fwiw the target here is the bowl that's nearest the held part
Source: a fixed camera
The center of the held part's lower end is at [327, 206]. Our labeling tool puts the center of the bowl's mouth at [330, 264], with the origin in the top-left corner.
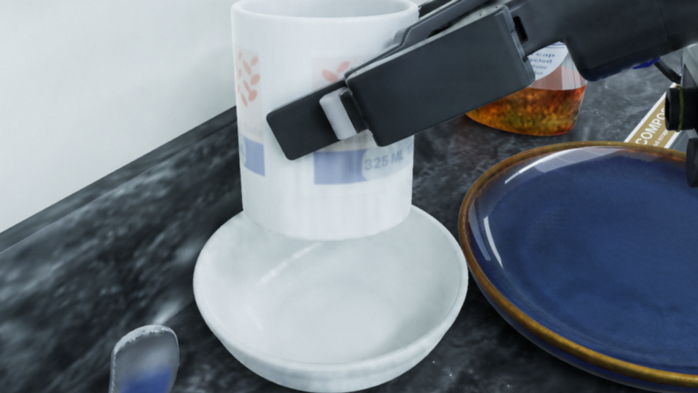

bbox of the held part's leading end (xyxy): [243, 176, 409, 242]
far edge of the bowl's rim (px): [329, 190]
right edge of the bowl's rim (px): [459, 261]
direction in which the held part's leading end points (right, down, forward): [-0.01, 0.91, 0.41]
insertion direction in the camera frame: [-0.01, 0.80, 0.60]
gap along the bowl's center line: 37.5 mm
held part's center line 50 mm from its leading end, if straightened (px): [325, 115]
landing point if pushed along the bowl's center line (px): [328, 264]
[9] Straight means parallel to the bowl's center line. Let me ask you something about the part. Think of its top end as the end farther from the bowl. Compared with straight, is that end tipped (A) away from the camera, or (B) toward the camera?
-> A
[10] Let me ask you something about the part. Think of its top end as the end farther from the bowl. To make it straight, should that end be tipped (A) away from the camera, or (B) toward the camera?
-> B
